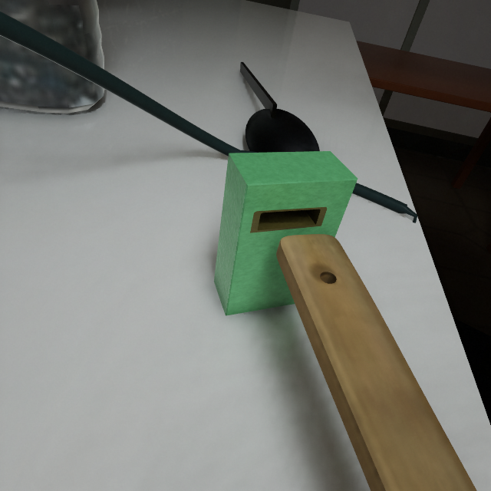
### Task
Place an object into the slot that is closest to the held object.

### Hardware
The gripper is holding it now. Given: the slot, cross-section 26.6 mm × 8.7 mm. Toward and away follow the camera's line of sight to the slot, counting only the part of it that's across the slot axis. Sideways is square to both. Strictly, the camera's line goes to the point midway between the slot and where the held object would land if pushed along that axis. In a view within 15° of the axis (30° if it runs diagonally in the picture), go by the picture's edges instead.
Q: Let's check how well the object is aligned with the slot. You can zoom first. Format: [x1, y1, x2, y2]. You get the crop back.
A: [140, 130, 440, 430]
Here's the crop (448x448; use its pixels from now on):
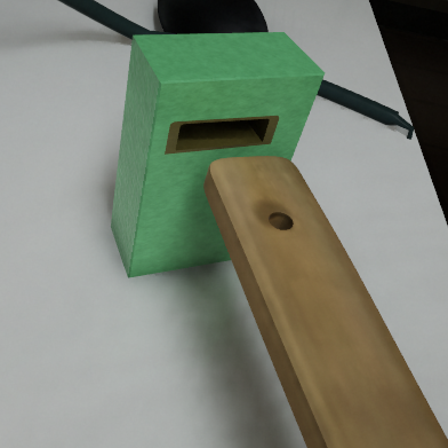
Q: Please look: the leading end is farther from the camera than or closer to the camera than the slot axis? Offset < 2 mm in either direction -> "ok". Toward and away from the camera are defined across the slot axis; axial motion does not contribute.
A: Farther
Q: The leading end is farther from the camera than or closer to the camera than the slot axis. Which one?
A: Farther
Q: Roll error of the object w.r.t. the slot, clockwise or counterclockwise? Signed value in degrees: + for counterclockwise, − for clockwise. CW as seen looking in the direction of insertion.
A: 1
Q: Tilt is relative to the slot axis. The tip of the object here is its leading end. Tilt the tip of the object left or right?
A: Left
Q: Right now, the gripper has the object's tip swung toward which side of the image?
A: Right
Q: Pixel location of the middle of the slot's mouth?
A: (223, 133)
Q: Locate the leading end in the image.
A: (244, 164)
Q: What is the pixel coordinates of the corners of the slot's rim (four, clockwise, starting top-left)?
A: (180, 124), (270, 117), (262, 142), (175, 150)
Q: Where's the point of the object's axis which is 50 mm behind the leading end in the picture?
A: (327, 336)
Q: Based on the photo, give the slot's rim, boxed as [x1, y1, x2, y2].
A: [175, 117, 270, 150]
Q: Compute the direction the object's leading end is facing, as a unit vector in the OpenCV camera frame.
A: [-0.23, -0.71, 0.66]
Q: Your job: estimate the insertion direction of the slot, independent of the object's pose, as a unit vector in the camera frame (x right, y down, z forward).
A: [-0.31, -0.65, 0.69]
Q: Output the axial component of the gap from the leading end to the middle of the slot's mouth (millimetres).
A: 9.0 mm
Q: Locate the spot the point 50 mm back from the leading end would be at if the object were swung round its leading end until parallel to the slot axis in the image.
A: (349, 324)
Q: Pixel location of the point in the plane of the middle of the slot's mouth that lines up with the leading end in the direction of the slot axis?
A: (230, 143)
